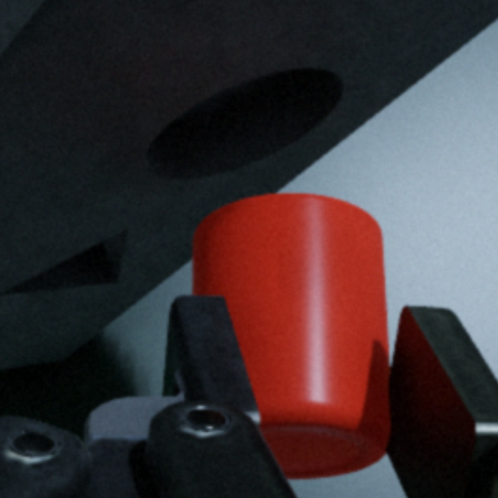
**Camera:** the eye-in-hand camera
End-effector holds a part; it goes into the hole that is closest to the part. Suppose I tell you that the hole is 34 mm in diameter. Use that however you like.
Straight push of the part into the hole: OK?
No. Swing the part's rear end 19° right and 13° away from the camera, pivoting on its leading end. Then slide it straight in.
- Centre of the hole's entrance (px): (244, 127)
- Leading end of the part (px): (286, 237)
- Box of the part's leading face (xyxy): [193, 191, 382, 278]
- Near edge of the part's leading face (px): (274, 191)
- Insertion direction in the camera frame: [-0.33, -0.89, 0.31]
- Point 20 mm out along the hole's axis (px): (291, 237)
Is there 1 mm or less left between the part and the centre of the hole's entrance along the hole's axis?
No
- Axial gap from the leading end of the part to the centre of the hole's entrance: 19.7 mm
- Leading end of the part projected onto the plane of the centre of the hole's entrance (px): (241, 129)
